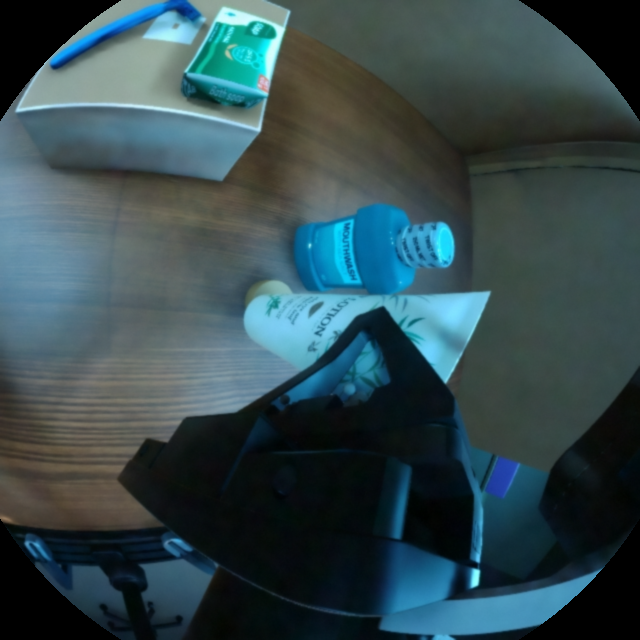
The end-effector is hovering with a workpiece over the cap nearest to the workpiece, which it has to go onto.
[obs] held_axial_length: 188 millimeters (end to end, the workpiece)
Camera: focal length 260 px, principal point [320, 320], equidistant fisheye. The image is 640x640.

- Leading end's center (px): [267, 319]
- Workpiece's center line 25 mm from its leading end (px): [278, 321]
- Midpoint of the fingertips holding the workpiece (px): [384, 338]
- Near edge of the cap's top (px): [252, 299]
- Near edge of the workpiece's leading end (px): [243, 315]
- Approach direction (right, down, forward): [-0.59, -0.11, 0.80]
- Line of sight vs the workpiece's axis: 22°
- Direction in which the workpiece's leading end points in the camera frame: [-0.54, -0.08, 0.84]
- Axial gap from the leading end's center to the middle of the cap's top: 7.5 mm
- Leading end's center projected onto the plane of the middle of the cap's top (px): [264, 318]
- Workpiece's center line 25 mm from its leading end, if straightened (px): [279, 322]

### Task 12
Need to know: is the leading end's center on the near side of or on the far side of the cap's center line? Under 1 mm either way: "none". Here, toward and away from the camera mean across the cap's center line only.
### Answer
Near side

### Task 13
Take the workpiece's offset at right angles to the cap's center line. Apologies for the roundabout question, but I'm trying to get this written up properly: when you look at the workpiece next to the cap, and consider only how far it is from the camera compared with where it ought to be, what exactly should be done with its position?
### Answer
Move it farther from the camera

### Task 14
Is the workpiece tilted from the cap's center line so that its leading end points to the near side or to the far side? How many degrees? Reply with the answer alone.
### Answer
Far side, 4°

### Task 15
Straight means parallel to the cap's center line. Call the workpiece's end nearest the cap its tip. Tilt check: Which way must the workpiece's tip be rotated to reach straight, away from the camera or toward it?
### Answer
The tip must be rotated 4° toward the camera.

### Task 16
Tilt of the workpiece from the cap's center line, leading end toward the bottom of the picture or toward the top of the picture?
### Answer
Down

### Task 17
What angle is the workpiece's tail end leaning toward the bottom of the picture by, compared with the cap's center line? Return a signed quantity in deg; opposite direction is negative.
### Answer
-2

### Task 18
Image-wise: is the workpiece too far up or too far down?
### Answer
Too far down
